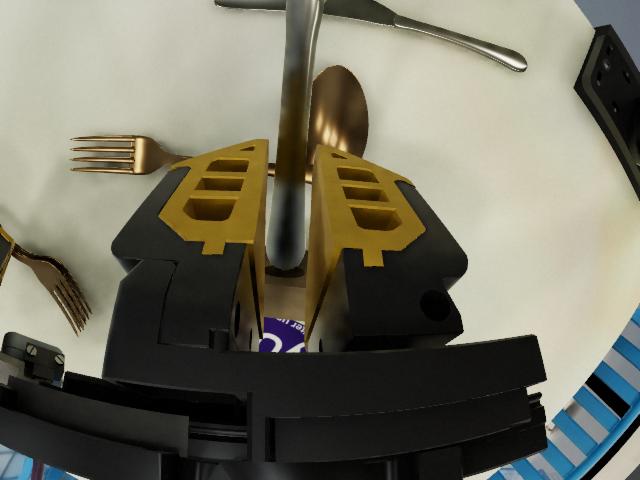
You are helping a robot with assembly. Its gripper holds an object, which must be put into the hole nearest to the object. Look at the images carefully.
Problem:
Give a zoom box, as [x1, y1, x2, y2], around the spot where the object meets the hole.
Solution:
[220, 160, 370, 310]
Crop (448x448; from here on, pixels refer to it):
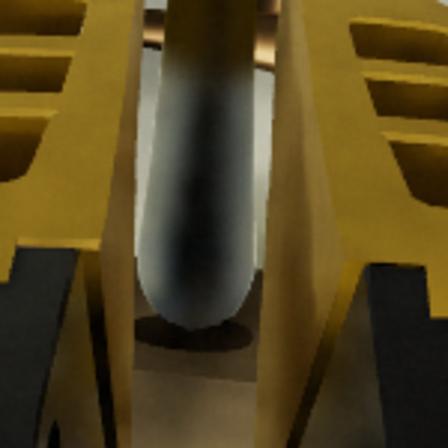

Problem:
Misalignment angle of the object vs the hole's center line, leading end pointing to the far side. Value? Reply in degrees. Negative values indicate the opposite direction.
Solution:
2.1

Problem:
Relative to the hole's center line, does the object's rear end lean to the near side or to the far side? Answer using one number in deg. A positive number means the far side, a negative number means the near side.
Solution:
-2.1

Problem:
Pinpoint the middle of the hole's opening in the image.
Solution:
[191, 333]

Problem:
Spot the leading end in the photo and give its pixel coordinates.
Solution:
[192, 319]

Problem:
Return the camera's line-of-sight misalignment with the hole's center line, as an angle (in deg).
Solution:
41.7

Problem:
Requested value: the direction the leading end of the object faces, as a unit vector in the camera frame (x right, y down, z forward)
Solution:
[-0.12, 0.71, 0.70]

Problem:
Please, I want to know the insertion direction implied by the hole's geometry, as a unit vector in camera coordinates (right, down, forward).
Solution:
[-0.12, 0.73, 0.67]

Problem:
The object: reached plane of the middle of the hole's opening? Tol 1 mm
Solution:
no

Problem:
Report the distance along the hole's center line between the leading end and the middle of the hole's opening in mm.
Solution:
5.1 mm

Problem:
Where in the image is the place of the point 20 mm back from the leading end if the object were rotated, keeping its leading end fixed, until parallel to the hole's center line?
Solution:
[199, 223]

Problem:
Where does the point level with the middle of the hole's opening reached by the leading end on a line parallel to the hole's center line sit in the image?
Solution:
[191, 341]
